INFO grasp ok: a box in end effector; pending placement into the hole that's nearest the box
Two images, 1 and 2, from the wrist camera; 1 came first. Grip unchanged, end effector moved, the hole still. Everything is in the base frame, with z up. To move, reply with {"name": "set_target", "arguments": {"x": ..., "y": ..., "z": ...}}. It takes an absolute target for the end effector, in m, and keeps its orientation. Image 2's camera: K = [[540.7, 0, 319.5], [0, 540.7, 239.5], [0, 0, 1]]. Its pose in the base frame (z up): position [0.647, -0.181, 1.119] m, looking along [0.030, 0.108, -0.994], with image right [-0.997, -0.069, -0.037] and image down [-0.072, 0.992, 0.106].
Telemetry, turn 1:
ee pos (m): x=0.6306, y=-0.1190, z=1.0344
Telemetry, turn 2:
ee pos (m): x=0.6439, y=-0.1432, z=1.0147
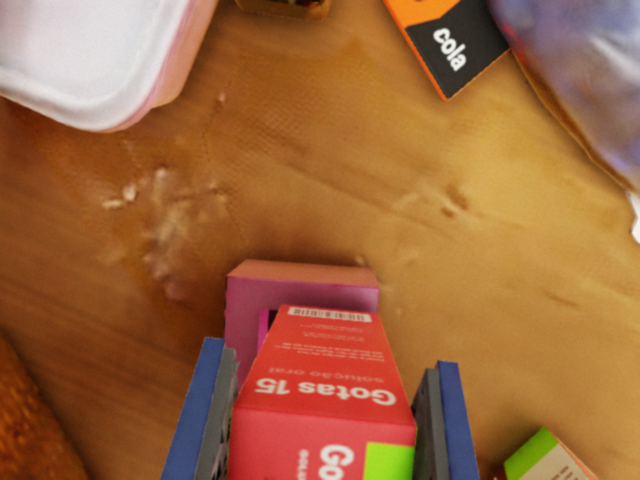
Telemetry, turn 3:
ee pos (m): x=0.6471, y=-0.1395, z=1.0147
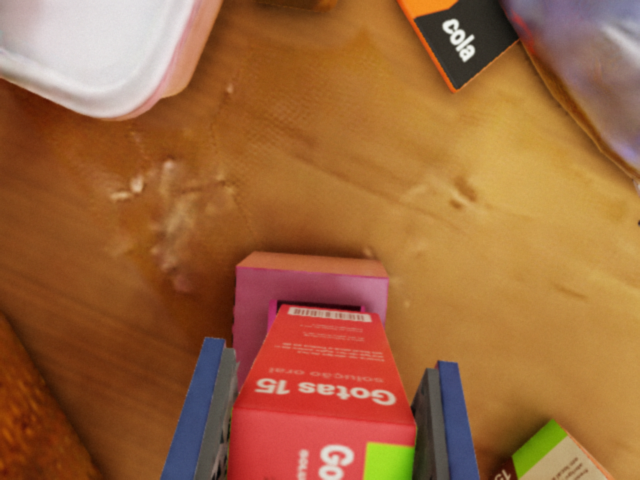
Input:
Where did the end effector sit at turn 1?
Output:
x=0.6306, y=-0.1190, z=1.0344

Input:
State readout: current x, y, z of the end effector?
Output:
x=0.6471, y=-0.1395, z=1.0147
